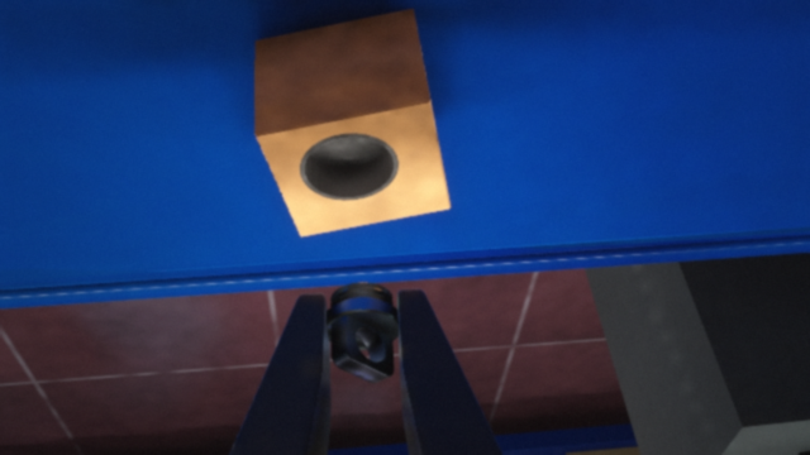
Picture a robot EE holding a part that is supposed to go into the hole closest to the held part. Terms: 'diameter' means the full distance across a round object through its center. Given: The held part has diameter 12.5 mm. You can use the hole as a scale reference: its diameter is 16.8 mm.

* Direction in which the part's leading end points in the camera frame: [-0.05, -0.79, 0.61]
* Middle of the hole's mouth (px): x=349, y=168
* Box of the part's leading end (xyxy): [330, 280, 392, 314]
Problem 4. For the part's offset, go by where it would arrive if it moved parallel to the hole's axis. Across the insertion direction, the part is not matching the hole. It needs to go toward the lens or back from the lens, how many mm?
Back from the lens, 1.9 mm.
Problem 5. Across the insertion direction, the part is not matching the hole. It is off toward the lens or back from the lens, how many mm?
Toward the lens, 1.9 mm.
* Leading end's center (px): x=361, y=298
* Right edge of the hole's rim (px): x=394, y=164
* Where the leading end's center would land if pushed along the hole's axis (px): x=349, y=161
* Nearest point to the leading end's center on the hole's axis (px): x=361, y=304
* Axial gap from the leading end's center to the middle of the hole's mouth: 30.6 mm
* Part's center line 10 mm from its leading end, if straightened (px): x=366, y=351
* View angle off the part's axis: 57°
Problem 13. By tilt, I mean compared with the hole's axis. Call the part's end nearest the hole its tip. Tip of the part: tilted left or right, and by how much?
Right by 3°
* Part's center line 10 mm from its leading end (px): x=363, y=352
